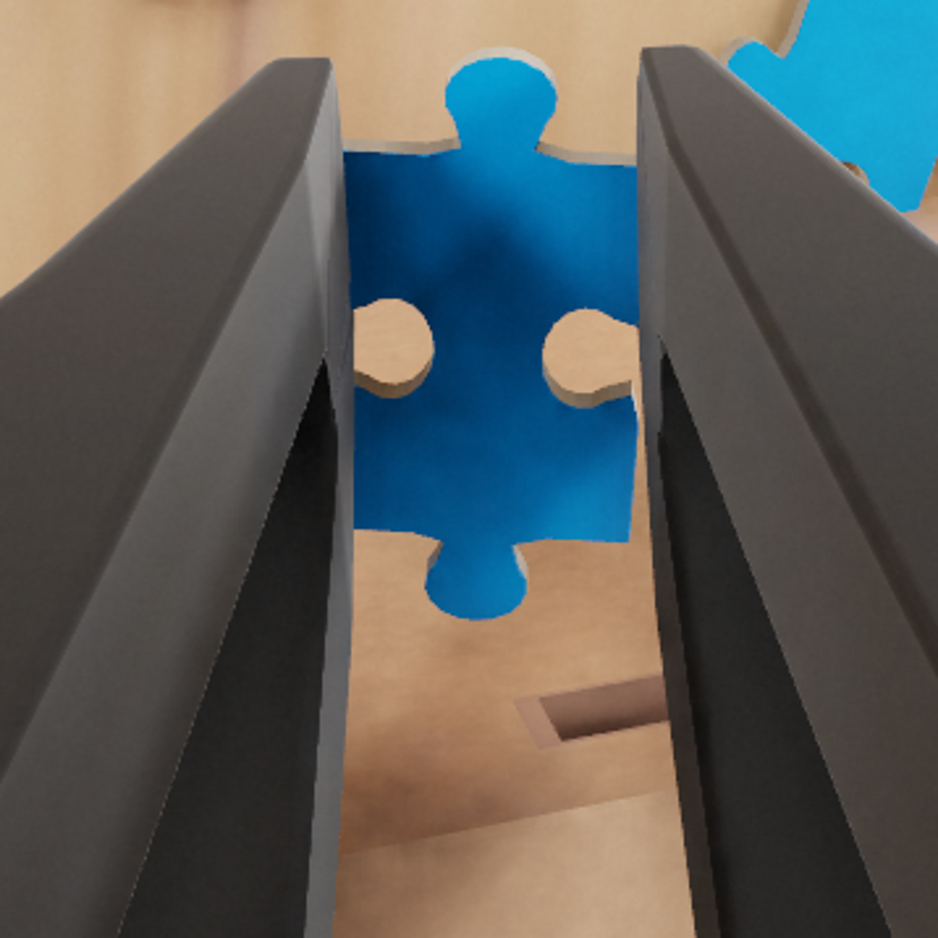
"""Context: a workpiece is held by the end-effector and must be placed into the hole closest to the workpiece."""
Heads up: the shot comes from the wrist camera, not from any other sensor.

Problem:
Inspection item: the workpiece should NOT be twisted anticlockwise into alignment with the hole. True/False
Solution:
False
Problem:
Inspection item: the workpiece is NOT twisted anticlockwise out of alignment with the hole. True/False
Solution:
True
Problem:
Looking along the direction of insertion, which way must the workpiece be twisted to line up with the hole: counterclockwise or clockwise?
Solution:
counterclockwise
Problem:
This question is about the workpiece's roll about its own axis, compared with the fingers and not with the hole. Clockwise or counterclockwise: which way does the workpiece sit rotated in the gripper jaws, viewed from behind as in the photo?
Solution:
Clockwise
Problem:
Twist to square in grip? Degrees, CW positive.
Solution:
-2°
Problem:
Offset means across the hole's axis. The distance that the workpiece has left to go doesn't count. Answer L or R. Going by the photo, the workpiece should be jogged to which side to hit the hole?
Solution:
R
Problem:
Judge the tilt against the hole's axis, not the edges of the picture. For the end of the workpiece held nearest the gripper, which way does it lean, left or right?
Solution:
right
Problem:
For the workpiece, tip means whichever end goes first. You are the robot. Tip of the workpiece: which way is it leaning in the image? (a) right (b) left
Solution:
b
